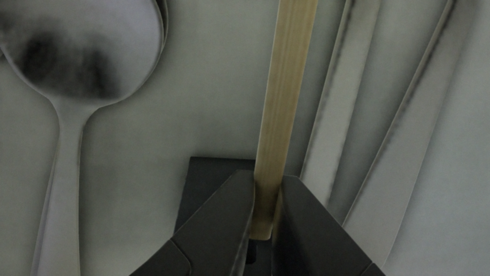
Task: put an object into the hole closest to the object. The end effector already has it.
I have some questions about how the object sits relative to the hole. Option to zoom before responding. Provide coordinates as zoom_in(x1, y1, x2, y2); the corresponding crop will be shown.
zoom_in(170, 106, 340, 276)
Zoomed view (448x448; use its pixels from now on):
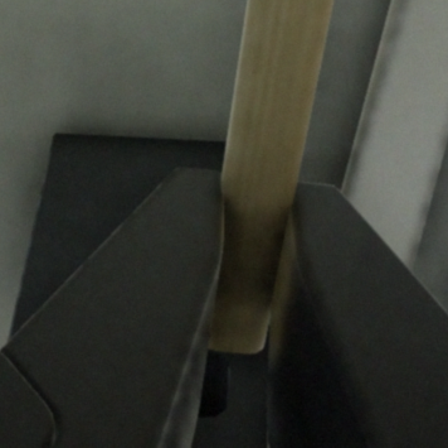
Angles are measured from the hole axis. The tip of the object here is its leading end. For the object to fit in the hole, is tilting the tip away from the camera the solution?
No
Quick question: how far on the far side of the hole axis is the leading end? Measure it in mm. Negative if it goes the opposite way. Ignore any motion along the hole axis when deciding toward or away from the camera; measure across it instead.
0
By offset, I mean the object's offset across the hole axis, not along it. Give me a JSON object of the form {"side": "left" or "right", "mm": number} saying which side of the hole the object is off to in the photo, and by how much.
{"side": "right", "mm": 4}
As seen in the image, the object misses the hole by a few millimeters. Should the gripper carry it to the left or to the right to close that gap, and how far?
To the left, 4 mm
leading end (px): (232, 330)
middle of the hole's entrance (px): (186, 382)
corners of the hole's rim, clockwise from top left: (147, 348), (231, 352), (228, 419), (139, 414)
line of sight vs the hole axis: 42 degrees
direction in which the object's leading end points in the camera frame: [-0.09, 0.73, 0.68]
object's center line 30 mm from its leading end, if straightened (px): (246, 51)
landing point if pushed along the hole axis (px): (229, 386)
